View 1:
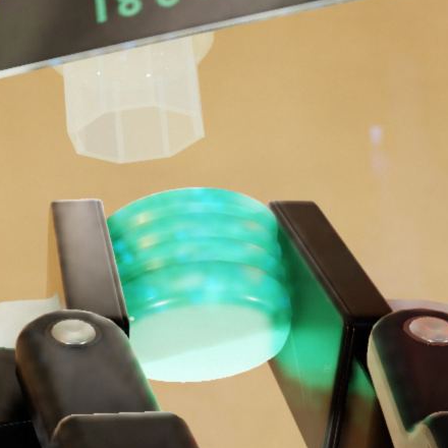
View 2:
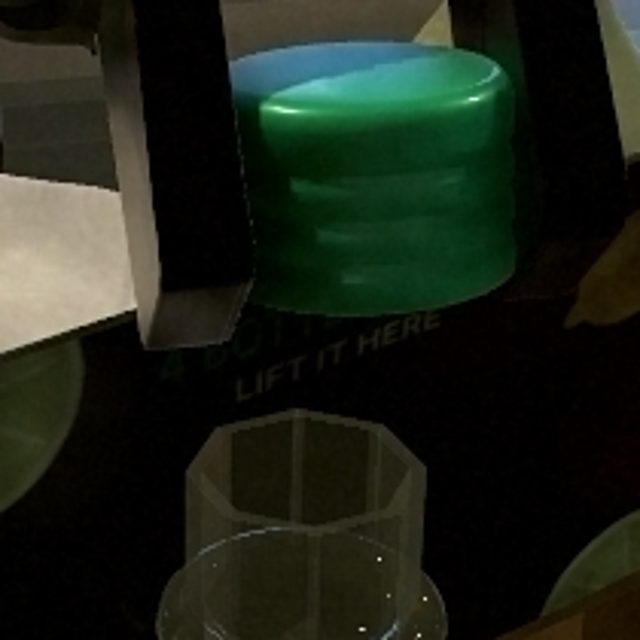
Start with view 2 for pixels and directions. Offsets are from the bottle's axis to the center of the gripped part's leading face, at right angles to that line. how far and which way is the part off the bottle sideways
4.3 mm right
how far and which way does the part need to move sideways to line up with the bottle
4.3 mm left
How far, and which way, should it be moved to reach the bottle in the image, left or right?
4.3 mm left
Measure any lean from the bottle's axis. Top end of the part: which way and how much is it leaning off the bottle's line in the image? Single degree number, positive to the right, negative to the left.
-4°
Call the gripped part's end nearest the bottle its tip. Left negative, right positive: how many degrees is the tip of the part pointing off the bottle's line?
4°
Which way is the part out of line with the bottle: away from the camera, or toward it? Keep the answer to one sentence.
It is out of line away from the camera.
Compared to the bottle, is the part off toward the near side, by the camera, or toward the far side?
Toward the far side, 3.8 mm.
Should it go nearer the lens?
Yes
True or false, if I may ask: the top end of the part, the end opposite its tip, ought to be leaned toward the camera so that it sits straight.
True
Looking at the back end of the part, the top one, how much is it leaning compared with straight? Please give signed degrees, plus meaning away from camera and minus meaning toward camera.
+11°
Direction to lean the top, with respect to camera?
Toward the camera.
